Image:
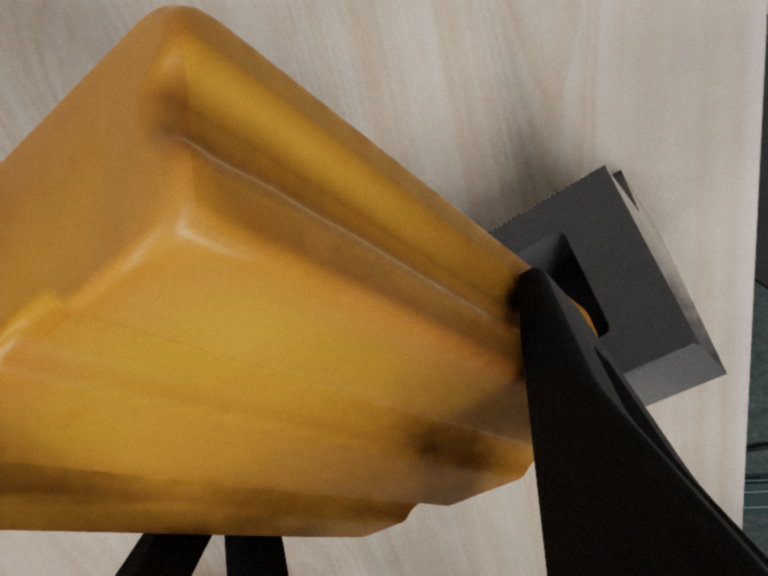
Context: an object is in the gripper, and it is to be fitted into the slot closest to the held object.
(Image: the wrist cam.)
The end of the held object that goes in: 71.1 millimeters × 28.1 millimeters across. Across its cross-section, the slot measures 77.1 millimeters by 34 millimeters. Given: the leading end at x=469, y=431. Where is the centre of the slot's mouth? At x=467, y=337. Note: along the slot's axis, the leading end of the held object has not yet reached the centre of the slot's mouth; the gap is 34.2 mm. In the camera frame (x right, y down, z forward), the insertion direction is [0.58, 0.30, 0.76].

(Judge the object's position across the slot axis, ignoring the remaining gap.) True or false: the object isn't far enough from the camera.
True
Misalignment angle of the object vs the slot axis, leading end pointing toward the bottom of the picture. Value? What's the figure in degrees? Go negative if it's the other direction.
0
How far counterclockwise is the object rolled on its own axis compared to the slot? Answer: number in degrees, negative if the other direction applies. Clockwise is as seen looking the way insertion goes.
-1
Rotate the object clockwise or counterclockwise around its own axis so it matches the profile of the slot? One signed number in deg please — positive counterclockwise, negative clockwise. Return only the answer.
1
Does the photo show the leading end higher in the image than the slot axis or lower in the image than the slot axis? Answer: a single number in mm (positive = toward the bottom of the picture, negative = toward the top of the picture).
21.8
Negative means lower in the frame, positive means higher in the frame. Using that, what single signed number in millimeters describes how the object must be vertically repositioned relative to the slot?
+21.8 mm
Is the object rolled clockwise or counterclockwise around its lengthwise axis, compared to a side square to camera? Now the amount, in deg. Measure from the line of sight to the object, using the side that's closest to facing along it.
35° counterclockwise
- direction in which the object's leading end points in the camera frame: [0.59, 0.31, 0.75]
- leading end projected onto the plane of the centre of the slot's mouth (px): x=532, y=448
